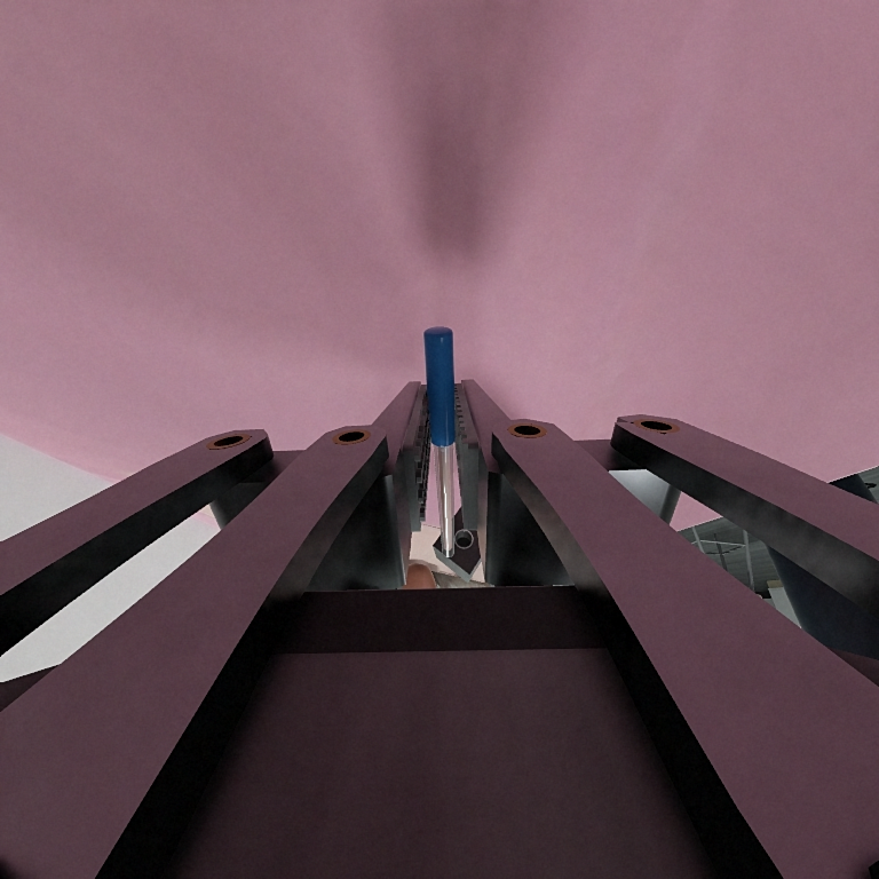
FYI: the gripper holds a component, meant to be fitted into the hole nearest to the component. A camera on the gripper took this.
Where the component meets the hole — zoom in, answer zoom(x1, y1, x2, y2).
zoom(410, 490, 530, 610)
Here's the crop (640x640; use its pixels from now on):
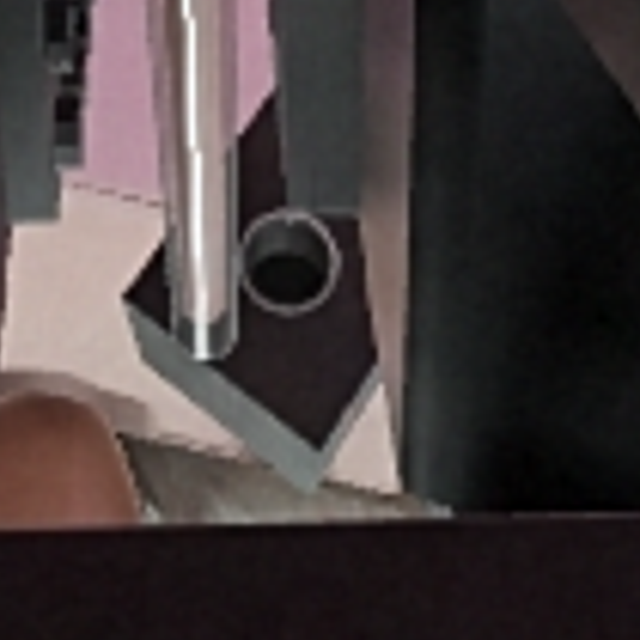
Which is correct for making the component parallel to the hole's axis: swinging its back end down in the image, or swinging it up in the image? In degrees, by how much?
Down, 18°
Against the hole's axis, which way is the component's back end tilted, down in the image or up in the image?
Up
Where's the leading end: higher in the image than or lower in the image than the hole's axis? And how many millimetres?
Lower, 8 mm
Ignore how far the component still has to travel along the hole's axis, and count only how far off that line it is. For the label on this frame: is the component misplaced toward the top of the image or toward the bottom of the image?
Bottom
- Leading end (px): [205, 334]
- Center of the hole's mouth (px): [287, 261]
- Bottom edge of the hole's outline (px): [289, 307]
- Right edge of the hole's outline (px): [332, 260]
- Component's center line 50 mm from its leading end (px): [191, 31]
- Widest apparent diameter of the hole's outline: 92 px
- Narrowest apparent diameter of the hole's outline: 88 px
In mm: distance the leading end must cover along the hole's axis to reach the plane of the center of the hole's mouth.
Unclear when looking along the axis: roughly 0 to 9 mm. A side view would settle it.
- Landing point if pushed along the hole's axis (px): [206, 339]
